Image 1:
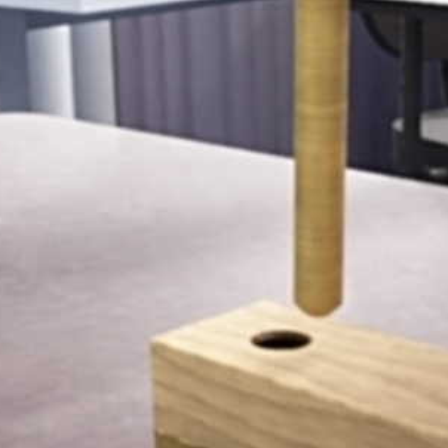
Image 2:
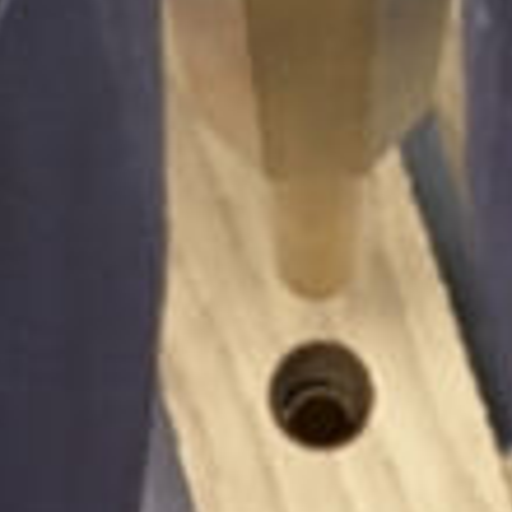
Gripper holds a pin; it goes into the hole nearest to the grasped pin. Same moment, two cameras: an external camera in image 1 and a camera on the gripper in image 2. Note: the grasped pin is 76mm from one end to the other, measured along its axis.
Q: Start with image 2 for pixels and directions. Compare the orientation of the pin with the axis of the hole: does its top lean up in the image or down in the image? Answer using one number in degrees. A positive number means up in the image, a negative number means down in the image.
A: 4

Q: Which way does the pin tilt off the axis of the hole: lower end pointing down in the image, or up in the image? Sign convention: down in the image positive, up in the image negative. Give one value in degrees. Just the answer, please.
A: 4

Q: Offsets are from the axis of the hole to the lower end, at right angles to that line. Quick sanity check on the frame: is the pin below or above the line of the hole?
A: Above

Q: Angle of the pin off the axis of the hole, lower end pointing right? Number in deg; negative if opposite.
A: 0
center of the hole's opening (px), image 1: (280, 339)
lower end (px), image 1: (317, 312)
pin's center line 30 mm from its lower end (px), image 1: (321, 68)
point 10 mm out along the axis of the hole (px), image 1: (278, 263)
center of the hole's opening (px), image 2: (322, 394)
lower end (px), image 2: (316, 262)
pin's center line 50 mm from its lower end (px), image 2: (309, 11)
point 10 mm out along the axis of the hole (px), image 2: (323, 382)
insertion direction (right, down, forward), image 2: [-0.01, 0.34, 0.94]
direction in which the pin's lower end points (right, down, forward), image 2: [0.00, 0.41, 0.91]
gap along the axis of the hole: 6 mm
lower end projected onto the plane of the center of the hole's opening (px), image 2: (316, 274)
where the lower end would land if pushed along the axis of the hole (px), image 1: (319, 359)
